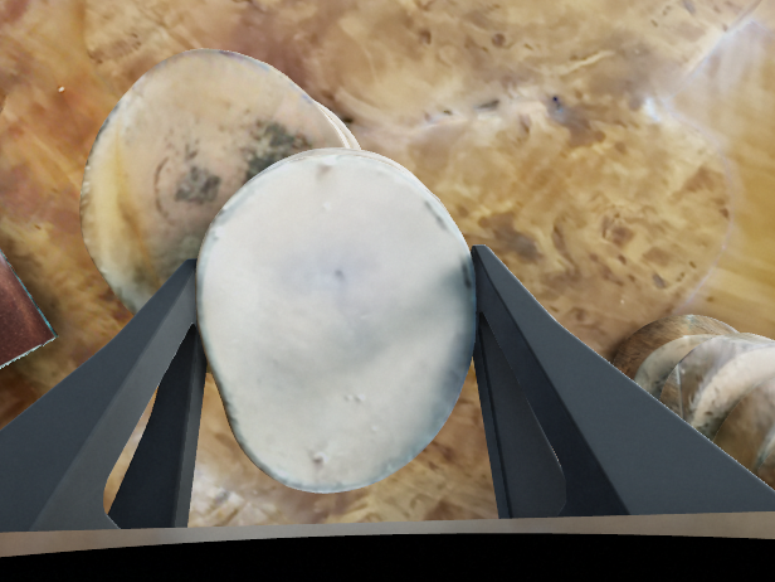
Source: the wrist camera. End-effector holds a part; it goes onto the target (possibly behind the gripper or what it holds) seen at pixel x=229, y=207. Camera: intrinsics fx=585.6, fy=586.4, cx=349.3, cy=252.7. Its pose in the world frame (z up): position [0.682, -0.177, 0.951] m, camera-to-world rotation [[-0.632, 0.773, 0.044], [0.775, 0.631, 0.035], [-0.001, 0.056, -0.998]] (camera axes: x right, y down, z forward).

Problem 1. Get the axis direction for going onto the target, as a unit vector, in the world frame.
[0.00, 0.00, -1.00]
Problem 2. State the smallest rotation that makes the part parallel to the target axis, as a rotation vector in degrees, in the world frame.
[2, -3, 0]
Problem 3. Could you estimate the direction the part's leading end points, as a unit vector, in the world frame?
[-0.06, -0.03, -1.00]
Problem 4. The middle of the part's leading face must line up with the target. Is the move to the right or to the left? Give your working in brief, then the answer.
Leading end at (330, 301), target at (229, 207)
Gap along the axis ≈ 4.3 mm
Pushed straight on, it lands at (331, 298)
Its miss has a component of 101.2 px to the right
Scale that way ≈ 3.89 px/mm
Offset = 101.2 / 3.89 = 26.0 mm
So: Left
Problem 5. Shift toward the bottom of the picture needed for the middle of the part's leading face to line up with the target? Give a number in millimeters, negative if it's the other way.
-23.5
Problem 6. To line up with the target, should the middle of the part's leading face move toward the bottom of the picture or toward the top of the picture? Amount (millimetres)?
Up, 23.5 mm
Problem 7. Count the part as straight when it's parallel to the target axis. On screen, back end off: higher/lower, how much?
Lower, 4°
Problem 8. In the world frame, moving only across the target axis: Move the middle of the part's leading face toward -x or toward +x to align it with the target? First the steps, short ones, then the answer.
Move to the right ≈ -26.0 mm, along [-0.63, 0.77, 0.00]
Move toward the bottom of the picture ≈ -23.5 mm, along [0.77, 0.63, 0.00]
x: -26.0 × -0.63 + -23.5 × 0.77 = -1.7 mm
So: -x
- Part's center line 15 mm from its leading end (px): (327, 314)
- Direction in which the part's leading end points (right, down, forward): [0.01, -0.12, 0.99]
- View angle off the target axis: 12 degrees
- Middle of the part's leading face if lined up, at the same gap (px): (225, 207)
